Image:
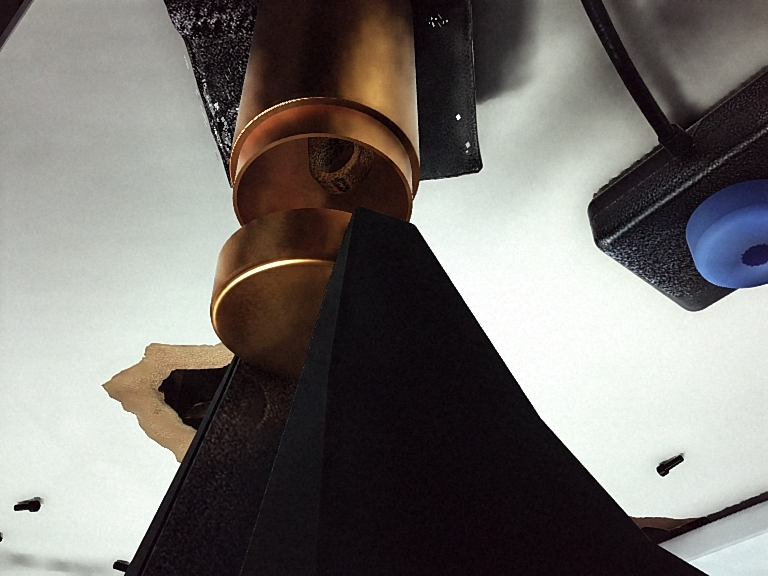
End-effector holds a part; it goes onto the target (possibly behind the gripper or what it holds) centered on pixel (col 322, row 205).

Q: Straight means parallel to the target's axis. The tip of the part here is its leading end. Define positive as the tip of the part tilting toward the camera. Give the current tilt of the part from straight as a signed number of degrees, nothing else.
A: 4

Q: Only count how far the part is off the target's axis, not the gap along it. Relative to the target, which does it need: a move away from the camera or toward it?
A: toward

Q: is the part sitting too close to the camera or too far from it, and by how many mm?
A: too far from the camera, 6.6 mm

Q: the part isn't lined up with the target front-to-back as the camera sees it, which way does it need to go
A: forward, toward the camera
